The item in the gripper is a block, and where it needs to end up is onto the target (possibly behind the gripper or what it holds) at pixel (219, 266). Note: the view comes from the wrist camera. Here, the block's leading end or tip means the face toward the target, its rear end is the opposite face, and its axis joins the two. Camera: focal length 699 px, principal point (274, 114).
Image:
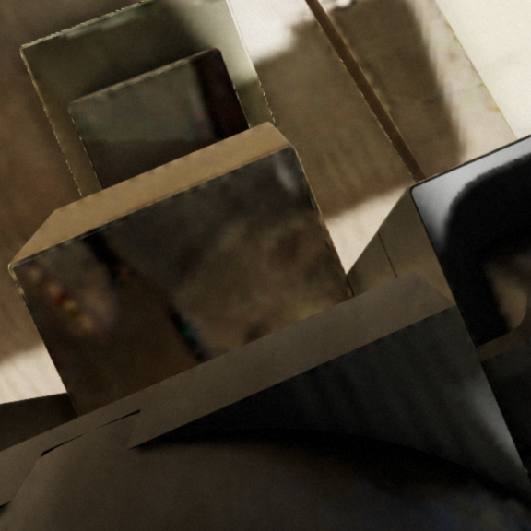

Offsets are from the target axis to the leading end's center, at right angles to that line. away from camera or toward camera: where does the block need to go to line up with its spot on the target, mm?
toward camera, 3 mm

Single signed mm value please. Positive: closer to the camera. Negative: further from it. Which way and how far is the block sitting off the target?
-3

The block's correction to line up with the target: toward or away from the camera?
Toward

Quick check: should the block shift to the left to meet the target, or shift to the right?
It should shift to the left.

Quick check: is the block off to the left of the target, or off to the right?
It's off to the right.
